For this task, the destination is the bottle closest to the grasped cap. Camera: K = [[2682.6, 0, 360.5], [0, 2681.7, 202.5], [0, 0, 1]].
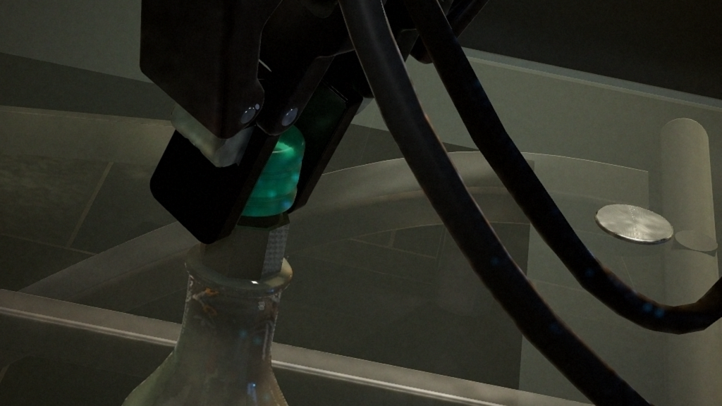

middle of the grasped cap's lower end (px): (241, 191)
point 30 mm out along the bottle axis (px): (269, 99)
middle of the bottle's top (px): (249, 211)
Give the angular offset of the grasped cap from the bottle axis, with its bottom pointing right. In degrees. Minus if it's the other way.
-1
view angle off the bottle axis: 64°
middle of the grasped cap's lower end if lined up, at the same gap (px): (252, 190)
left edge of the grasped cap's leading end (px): (188, 181)
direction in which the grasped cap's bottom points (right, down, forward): [-0.20, 0.88, 0.44]
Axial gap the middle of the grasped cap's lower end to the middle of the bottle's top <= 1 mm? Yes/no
no
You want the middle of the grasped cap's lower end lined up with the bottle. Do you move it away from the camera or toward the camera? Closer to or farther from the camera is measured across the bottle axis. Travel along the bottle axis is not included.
away
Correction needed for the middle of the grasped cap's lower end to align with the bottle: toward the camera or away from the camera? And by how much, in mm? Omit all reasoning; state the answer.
away, 2 mm
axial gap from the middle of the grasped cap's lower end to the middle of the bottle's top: 6 mm
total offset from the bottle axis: 3 mm
